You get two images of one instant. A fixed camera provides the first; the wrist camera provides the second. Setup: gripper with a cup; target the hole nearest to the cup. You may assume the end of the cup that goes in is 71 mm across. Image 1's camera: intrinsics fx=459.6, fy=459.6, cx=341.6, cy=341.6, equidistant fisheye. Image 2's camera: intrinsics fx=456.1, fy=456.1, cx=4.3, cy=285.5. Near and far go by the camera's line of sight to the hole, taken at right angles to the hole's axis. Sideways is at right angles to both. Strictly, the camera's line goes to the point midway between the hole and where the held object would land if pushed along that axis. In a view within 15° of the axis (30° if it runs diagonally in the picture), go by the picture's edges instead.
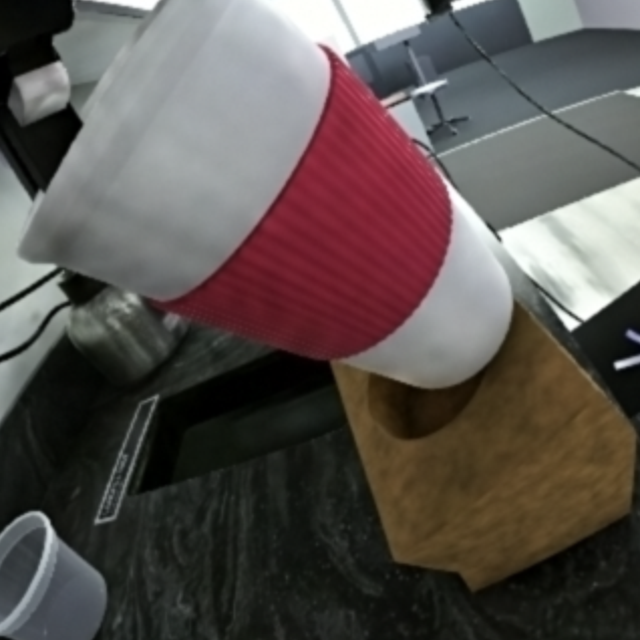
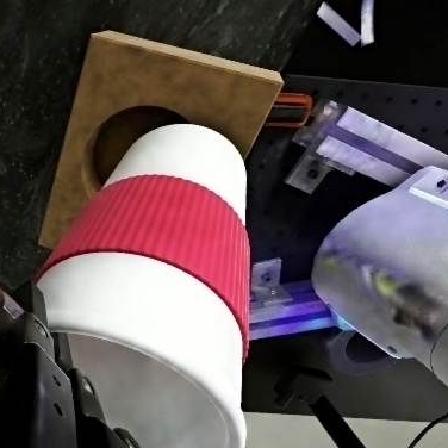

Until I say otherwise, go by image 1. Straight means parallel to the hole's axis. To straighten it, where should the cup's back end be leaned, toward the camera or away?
It should be leaned away from the camera.
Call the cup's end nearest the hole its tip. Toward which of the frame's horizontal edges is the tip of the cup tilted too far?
Toward the top edge
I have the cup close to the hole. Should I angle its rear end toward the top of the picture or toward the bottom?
Top
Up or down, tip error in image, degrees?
Up 2.0°
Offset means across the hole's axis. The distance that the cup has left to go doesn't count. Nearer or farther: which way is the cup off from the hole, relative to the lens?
Nearer
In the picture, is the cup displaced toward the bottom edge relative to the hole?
No
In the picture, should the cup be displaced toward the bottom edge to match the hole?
Yes
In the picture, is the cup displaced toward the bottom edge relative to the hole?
No
